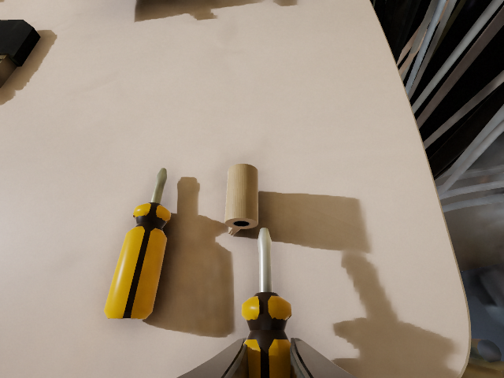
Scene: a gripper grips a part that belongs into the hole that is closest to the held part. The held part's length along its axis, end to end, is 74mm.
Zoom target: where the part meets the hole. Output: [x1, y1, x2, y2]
[200, 210, 310, 320]
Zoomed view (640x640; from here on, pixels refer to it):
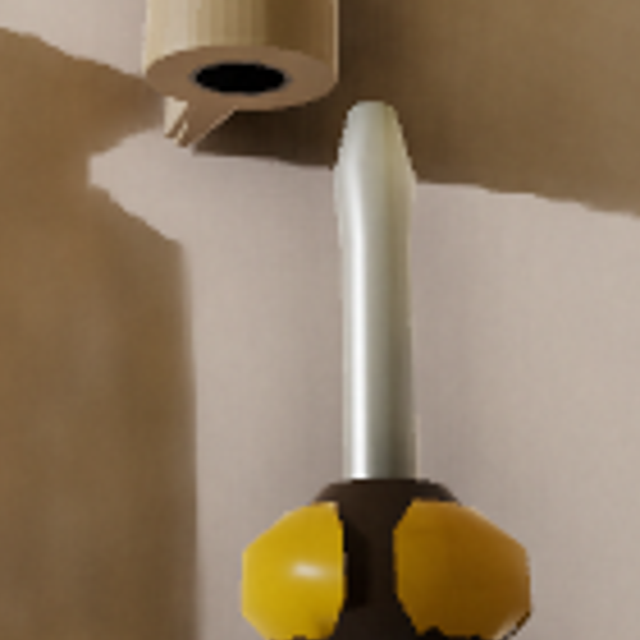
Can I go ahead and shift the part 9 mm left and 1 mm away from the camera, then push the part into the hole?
Not yet. Swing the part's tail end 6.8 degrees away from the camera, pivoting on its leading end. Then make that move, and guide it straight in.
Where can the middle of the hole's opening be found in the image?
[240, 79]
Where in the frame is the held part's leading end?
[371, 111]
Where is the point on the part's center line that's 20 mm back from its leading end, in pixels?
[381, 409]
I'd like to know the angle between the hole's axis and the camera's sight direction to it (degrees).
70.5
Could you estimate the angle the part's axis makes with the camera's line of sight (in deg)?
65.0
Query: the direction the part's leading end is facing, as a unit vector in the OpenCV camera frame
[0.00, -0.82, 0.57]
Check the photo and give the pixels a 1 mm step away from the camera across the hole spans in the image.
4.7
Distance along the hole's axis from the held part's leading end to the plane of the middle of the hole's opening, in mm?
3 mm
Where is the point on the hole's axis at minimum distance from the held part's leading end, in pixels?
[239, 114]
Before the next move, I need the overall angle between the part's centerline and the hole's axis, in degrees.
6.9
